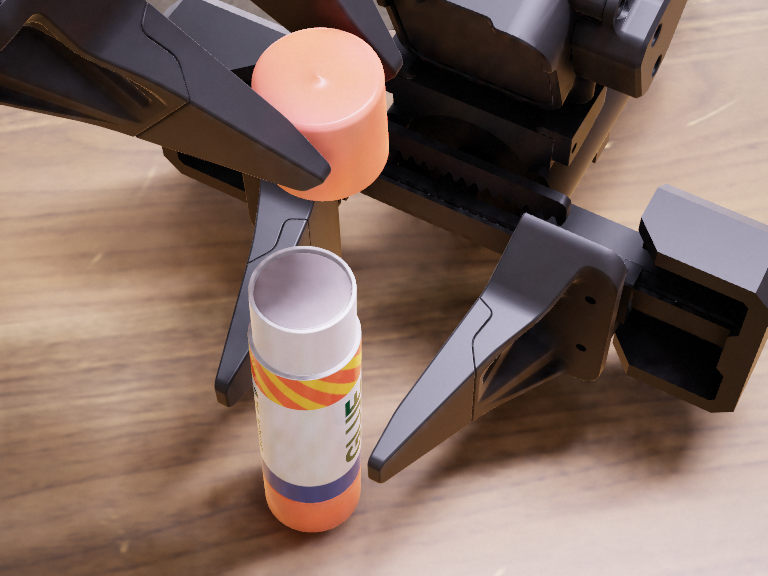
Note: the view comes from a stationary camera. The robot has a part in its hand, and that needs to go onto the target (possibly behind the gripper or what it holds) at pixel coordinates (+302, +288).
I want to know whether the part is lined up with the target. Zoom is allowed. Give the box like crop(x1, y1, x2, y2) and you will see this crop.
crop(110, 0, 500, 390)
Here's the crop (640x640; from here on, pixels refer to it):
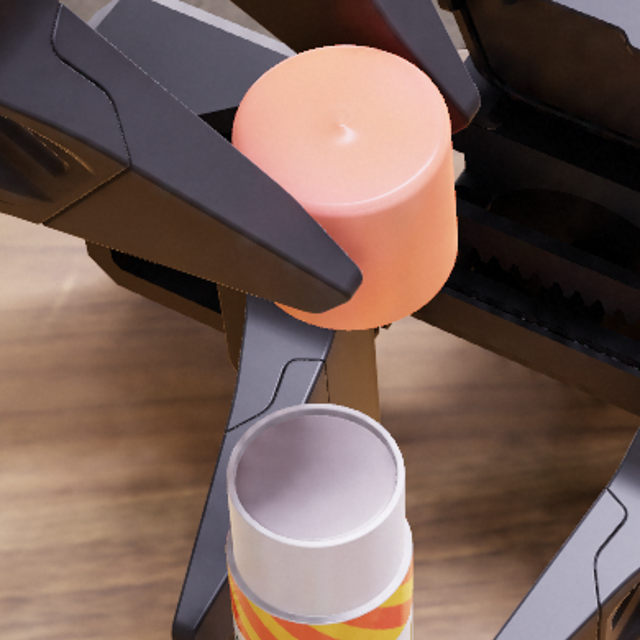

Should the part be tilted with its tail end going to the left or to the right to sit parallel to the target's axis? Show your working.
Leading end at (353, 244)
20 mm back along its center line: (343, 149)
If it were straight, that would be at (350, 137)
The difference has a component of 8.3 px to the left
At about 8.04 px/mm, that's 8.3 / 8.04 = 1.0 mm
Its tail end leans asin(1.0 / 20) = 3° that way, so its leading end points to the right
Final answer: right

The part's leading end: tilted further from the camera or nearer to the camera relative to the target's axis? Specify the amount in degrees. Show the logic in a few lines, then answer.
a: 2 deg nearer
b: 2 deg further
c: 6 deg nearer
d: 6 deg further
If it were straight, the part would be seen about 42° from end-on
It's seen about 36° from end-on
Its tail end leans 42 - 36 = 6° nearer to the camera, so its leading end points further from the camera
Final answer: d

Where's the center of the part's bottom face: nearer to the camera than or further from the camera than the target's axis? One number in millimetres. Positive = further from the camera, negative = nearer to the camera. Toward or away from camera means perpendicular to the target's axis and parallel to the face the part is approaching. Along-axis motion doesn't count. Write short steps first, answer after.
Leading end at (353, 244), target at (315, 473)
Gap along the axis ≈ 30.3 mm
Pushed straight on, it lands at (357, 386)
Its miss has a component of 84.6 px further from the camera
Scale that way ≈ 5.7 px/mm
Offset = 84.6 / 5.7 = 14.8 mm
Final answer: 14.8

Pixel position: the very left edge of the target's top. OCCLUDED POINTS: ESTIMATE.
(225, 476)
